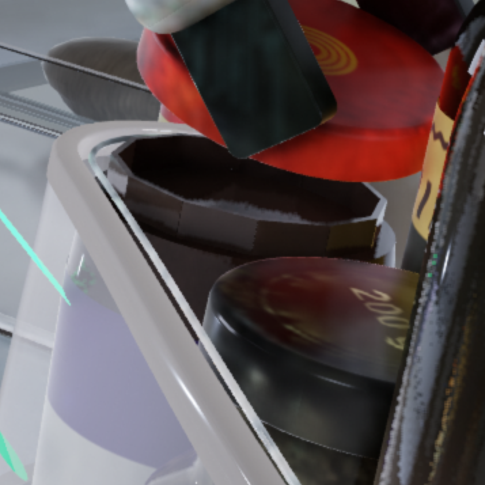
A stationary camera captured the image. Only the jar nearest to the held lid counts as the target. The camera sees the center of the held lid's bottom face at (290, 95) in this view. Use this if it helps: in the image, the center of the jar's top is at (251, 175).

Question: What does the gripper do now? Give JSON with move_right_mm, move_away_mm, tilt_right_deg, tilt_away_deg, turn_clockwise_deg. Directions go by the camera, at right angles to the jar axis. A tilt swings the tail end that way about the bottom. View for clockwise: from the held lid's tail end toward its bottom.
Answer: {"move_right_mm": -4.3, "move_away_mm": 0.9, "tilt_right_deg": -6, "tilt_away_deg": 13, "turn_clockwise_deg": 0}

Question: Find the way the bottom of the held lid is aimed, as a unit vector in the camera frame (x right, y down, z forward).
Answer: [-0.29, 0.81, 0.51]

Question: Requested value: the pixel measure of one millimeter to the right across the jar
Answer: 4.9

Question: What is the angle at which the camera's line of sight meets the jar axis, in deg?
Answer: 74°

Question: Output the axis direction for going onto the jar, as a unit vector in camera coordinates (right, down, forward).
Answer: [-0.21, 0.93, 0.31]

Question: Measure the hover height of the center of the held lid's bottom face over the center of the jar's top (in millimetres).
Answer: 18.2 mm

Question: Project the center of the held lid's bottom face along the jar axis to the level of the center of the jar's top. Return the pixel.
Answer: (271, 181)

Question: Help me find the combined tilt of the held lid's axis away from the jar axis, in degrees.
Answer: 14°
